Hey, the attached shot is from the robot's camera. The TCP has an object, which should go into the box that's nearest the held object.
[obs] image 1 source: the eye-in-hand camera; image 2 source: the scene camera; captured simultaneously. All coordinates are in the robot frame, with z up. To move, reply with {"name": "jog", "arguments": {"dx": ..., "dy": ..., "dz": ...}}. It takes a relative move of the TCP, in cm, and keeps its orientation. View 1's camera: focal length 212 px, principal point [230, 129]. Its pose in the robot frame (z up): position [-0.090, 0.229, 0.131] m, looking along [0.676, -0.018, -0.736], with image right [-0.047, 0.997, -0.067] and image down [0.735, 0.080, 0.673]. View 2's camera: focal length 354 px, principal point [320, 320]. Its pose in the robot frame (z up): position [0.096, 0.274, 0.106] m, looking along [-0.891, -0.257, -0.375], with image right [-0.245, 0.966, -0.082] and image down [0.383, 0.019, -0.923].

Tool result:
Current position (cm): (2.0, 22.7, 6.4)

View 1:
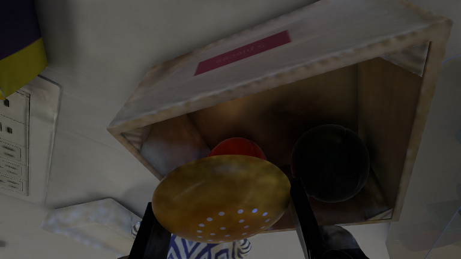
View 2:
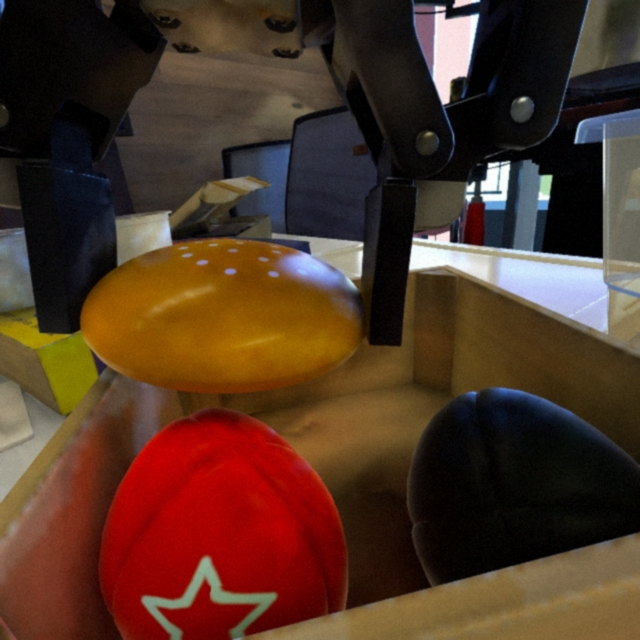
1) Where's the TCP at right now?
(2.0, 22.7, 6.4)
